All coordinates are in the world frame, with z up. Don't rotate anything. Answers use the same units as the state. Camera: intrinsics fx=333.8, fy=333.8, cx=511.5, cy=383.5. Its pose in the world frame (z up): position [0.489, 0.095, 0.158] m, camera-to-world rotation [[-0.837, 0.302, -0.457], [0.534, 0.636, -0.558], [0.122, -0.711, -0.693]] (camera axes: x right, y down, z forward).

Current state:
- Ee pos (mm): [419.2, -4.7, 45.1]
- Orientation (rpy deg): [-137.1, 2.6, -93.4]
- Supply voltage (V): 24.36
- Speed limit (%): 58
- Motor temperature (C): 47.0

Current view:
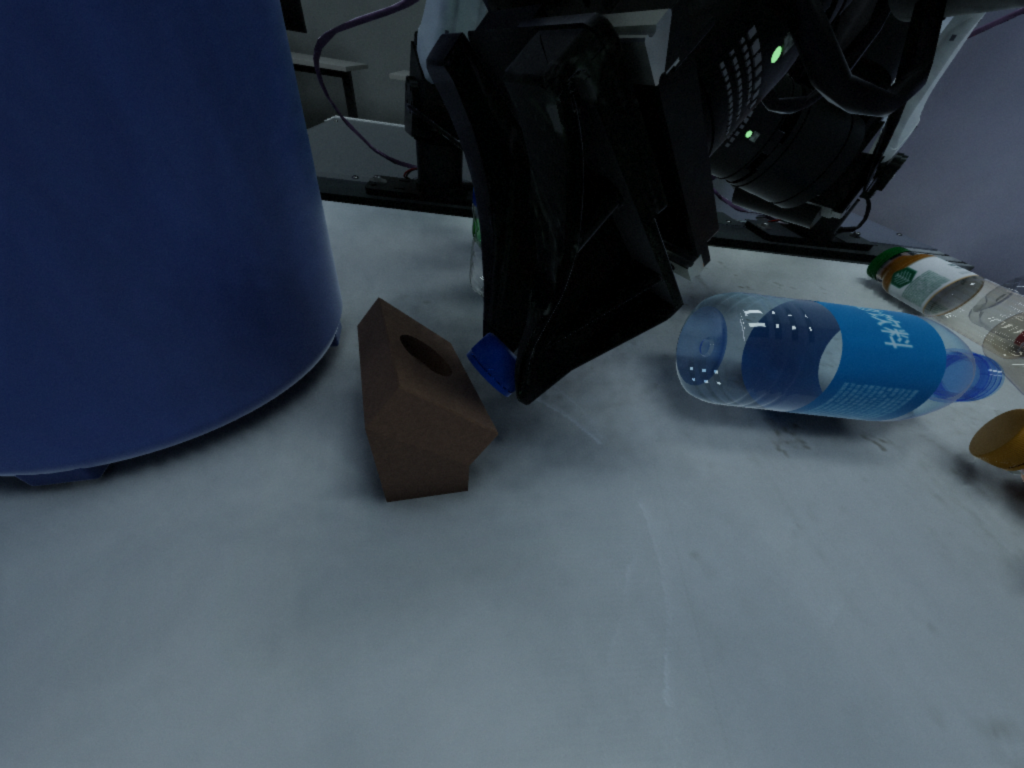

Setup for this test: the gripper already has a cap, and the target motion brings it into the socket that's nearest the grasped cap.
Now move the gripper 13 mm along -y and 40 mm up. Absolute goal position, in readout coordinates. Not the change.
[419.2, -17.7, 85.1]
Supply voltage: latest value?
24.36 V
